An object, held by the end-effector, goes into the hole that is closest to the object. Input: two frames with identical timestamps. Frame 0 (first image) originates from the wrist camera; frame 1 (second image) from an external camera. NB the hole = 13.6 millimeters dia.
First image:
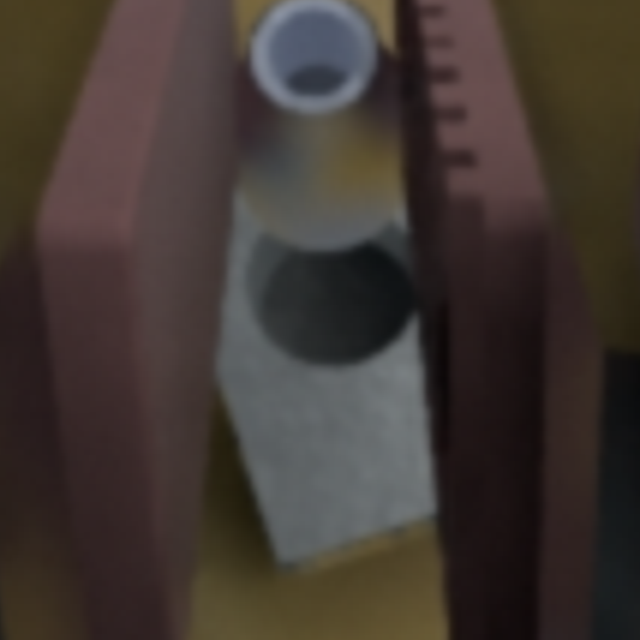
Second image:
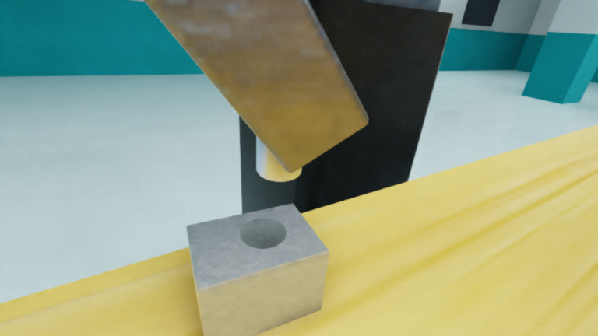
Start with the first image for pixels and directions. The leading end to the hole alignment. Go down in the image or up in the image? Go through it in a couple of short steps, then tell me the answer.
Leading end at (324, 167), hole at (333, 280)
Gap along the axis ≈ 20.5 mm
Pushed straight in, it lands at (334, 231)
Its miss has a component of 49.3 px up in the image
Scale that way ≈ 12.51 px/mm
Offset = 49.3 / 12.51 = 3.9 mm
So: down
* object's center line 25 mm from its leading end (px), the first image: (313, 52)
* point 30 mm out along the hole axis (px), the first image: (316, 191)
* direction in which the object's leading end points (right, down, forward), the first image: [0.02, 0.19, 0.98]
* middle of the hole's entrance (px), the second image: (263, 232)
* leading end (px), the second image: (279, 170)
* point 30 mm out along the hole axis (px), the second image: (264, 136)
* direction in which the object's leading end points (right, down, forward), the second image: [-0.07, 0.88, 0.47]
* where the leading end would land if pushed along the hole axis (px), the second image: (276, 232)
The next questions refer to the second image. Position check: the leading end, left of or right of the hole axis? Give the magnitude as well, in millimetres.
right, 3.9 mm
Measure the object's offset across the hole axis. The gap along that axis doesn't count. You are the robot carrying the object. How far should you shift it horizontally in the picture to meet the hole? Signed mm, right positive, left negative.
-3.9 mm
